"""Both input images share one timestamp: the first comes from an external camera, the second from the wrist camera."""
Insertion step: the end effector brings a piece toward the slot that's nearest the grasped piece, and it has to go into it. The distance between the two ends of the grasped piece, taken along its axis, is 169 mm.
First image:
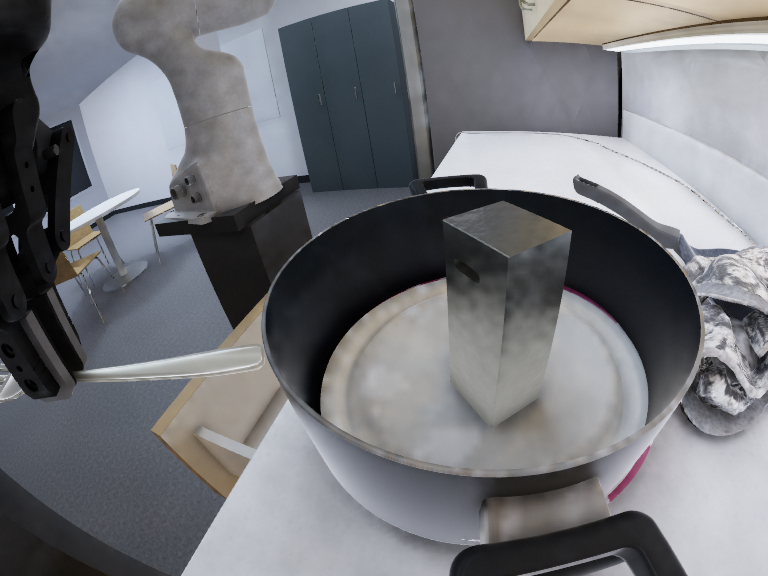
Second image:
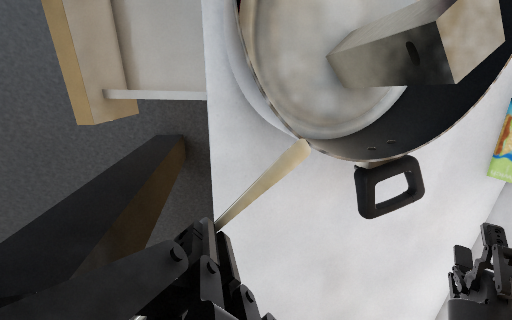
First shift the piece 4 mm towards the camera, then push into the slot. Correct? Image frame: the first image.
Not yet. Tilt the piece's back end 12° down in the image, pivoting on its leading end. Then make that move, and guide it straight in.
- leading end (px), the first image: x=263, y=354
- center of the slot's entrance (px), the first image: x=466, y=270
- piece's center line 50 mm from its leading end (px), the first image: x=142, y=371
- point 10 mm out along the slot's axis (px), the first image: x=446, y=278
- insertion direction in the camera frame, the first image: [0.89, -0.35, 0.28]
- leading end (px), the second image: x=307, y=144
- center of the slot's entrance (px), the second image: x=413, y=53
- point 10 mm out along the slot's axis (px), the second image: x=401, y=65
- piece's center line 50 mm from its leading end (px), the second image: x=254, y=193
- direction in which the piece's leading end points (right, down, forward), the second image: [0.74, -0.65, 0.13]
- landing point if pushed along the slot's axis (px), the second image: x=407, y=52
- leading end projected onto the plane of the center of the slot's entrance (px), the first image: x=463, y=274
